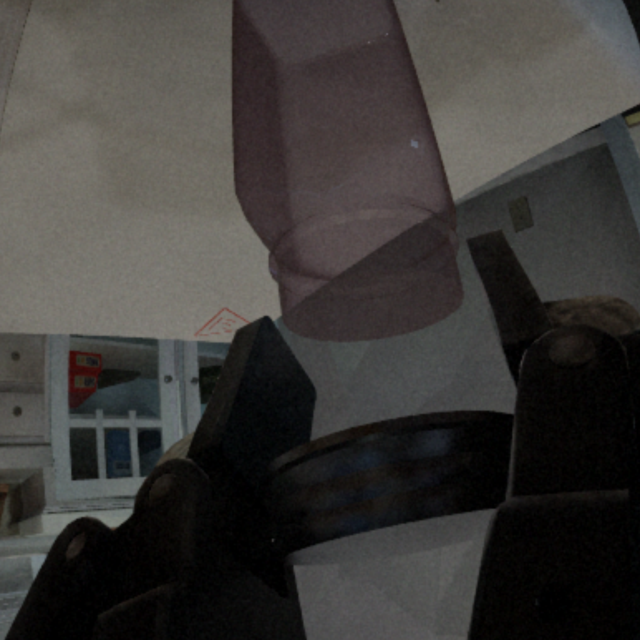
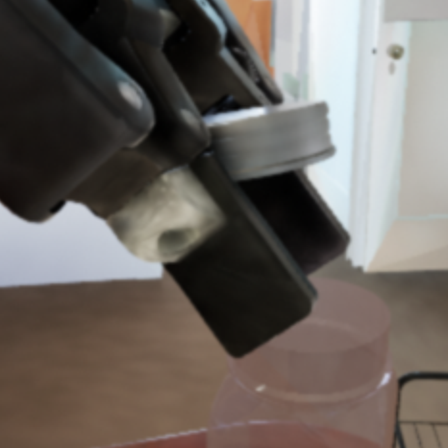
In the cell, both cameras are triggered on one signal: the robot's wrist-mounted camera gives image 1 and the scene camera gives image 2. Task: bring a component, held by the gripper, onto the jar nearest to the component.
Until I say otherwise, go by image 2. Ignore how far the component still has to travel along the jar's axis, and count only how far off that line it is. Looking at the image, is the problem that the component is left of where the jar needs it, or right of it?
It's left of it.
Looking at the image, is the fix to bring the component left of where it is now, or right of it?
The fix is to bring it right.
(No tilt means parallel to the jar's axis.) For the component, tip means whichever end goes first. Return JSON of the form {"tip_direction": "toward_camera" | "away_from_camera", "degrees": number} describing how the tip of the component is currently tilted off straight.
{"tip_direction": "toward_camera", "degrees": 8}
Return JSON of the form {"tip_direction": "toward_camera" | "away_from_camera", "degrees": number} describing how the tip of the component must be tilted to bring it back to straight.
{"tip_direction": "away_from_camera", "degrees": 8}
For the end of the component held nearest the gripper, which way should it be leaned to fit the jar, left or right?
right
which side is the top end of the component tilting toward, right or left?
left
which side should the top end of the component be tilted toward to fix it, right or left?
right
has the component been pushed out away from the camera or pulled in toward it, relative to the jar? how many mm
pushed out away from the camera, 10.0 mm
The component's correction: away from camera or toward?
Toward the camera.
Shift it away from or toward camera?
Toward
